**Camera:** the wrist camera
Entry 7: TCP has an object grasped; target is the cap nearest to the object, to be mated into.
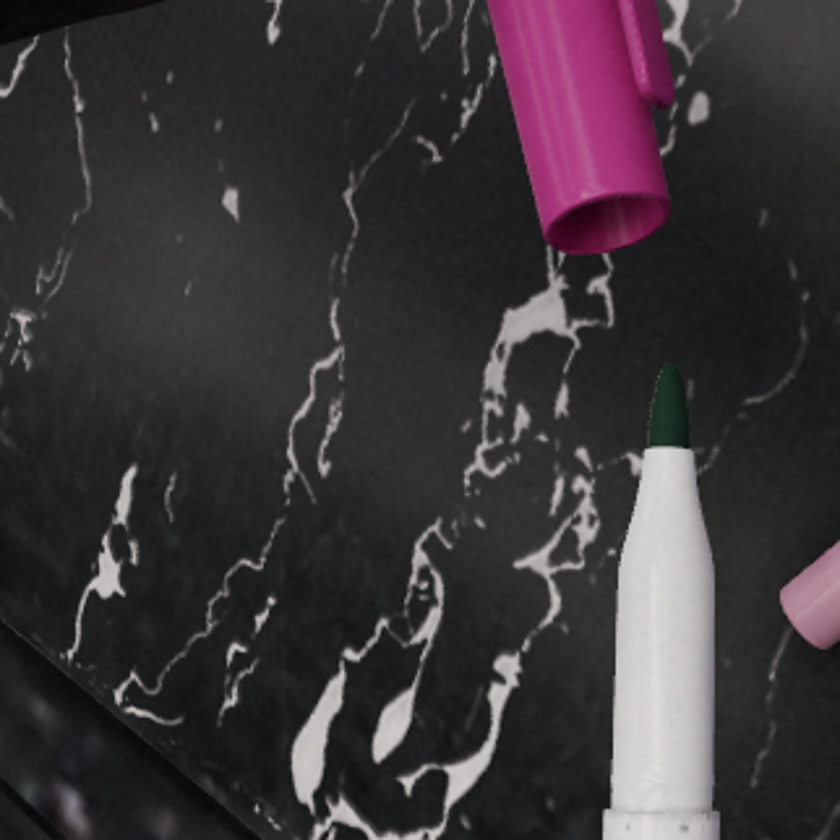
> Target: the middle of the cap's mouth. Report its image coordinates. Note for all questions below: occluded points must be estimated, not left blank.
(608, 224)
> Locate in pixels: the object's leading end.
(670, 363)
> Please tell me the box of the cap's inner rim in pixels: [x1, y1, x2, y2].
[553, 196, 662, 251]
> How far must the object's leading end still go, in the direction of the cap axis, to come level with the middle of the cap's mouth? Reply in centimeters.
1.3 cm
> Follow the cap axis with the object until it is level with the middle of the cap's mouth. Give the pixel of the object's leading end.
(634, 204)
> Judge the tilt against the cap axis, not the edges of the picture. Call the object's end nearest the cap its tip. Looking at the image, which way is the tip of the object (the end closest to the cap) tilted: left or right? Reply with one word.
right
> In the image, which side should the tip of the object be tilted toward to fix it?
Left
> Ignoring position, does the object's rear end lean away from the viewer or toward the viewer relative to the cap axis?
Away
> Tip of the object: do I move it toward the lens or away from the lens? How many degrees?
Away from the lens, 7.2°
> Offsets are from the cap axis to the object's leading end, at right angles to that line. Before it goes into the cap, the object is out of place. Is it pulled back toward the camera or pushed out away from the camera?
Pulled back
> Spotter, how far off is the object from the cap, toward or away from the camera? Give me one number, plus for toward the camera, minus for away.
+2 mm
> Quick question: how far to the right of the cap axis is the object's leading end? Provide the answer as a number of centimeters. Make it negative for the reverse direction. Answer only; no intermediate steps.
0.2
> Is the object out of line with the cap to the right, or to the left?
right
